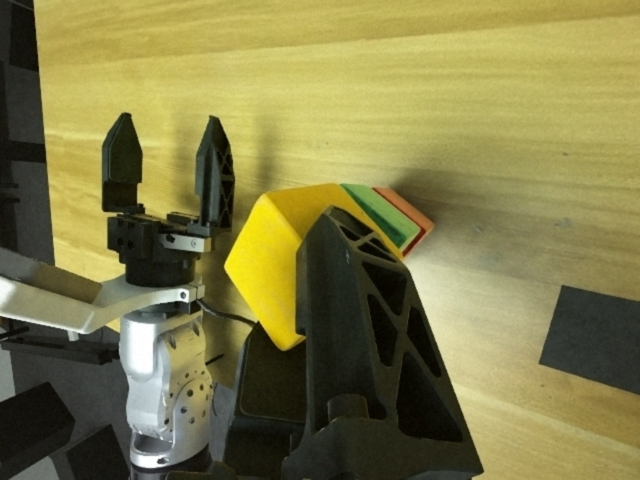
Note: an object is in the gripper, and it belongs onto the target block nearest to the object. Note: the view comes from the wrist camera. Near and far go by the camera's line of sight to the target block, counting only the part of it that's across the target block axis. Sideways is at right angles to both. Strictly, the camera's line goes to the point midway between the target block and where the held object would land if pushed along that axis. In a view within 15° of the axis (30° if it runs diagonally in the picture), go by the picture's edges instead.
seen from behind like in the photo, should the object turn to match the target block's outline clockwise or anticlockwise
anticlockwise
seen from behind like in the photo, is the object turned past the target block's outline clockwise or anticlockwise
clockwise
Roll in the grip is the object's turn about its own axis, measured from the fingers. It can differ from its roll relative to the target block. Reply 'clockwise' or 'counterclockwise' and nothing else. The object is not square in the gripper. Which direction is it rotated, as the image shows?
clockwise
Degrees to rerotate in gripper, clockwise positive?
-5°
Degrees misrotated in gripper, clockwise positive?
+5°
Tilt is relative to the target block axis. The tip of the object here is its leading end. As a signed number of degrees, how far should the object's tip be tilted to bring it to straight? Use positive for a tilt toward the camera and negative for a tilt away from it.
-14°
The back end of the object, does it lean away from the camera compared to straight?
Yes
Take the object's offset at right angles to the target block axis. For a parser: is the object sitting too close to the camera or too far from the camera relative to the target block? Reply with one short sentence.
It is too close to the camera.
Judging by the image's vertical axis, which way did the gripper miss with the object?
Down
